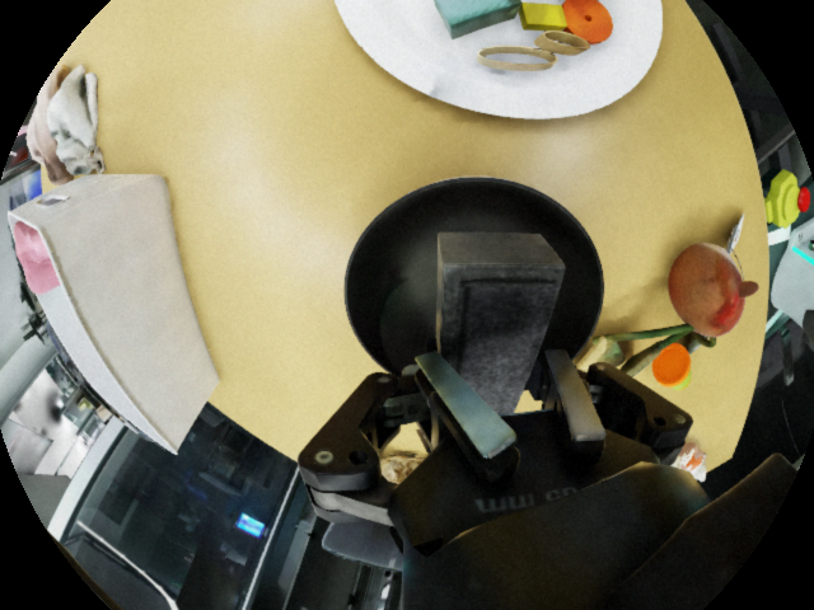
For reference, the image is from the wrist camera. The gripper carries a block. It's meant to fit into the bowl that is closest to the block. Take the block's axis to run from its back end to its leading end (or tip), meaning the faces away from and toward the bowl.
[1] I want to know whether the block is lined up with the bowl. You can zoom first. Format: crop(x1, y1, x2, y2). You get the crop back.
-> crop(250, 110, 670, 530)
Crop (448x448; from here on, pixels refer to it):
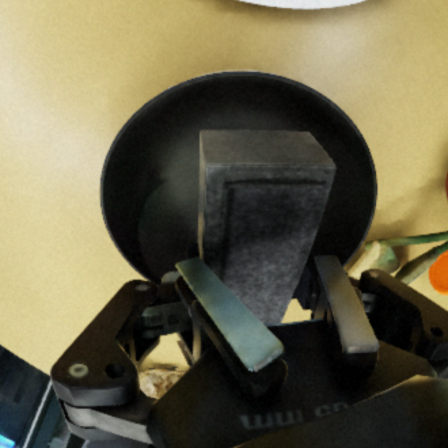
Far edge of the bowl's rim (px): x=239, y=306

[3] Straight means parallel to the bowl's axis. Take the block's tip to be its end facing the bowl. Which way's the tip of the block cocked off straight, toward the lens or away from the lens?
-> Toward
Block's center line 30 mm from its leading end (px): x=252, y=280
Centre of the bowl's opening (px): x=239, y=220
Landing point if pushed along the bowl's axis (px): x=242, y=219
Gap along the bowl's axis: 16.3 mm

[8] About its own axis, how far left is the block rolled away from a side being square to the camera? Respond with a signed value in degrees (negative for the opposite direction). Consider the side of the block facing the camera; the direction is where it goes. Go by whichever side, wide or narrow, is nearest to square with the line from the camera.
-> -16
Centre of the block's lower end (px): x=243, y=237

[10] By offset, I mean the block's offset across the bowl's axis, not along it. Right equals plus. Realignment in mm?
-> -2.1 mm

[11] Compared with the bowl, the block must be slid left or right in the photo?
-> Left
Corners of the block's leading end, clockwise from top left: x=199, y=129, x=309, y=131, x=266, y=301, x=195, y=304
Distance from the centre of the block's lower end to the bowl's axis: 2.2 mm
